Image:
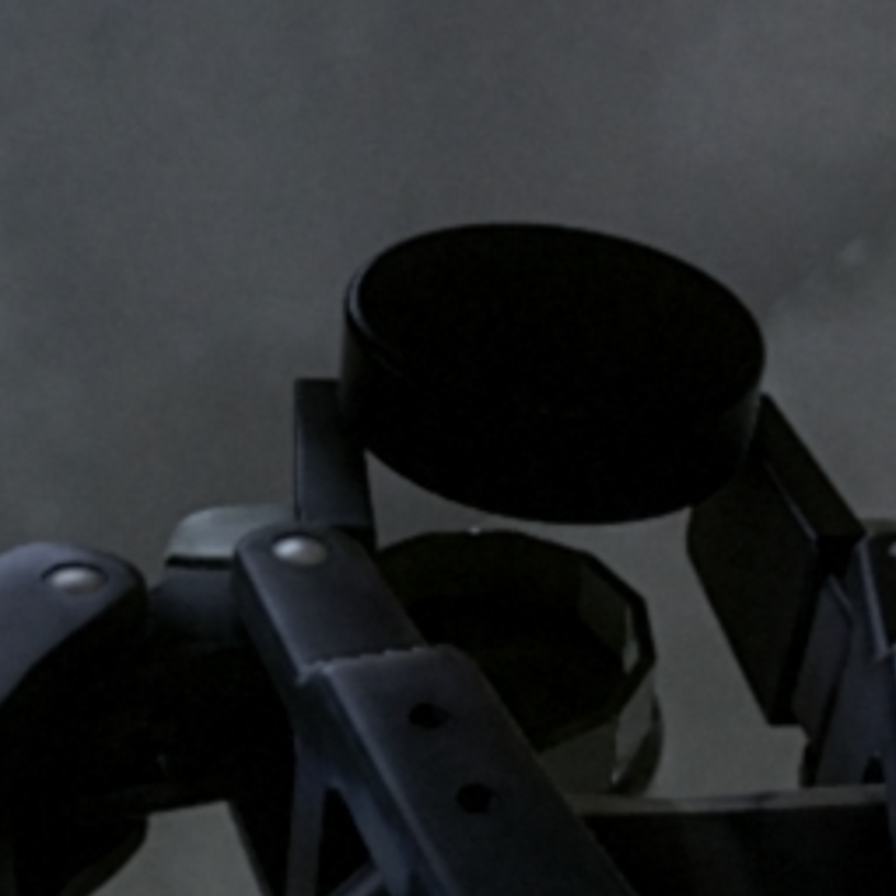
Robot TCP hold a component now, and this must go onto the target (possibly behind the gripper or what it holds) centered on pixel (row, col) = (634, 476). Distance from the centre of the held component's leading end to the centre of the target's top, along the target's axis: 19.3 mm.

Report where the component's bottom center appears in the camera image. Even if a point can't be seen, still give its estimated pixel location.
(544, 405)

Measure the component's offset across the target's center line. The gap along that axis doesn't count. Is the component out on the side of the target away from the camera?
Yes

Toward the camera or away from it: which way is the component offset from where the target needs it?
Away

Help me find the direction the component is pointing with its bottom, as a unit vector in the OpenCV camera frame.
[-0.02, 0.88, 0.47]

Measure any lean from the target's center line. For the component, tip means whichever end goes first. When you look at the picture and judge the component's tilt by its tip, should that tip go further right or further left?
The tip should go further right.

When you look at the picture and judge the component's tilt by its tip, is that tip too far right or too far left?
The tip is too far left.

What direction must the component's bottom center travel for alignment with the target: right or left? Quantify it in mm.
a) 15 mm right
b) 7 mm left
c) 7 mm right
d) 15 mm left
b

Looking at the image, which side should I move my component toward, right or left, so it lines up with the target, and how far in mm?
Left, 7 mm

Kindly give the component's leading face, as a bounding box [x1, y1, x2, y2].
[338, 308, 748, 528]

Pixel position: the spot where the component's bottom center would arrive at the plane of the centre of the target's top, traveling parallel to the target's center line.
(540, 549)

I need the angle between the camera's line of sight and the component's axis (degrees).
60°

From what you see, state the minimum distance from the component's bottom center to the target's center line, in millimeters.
17 mm
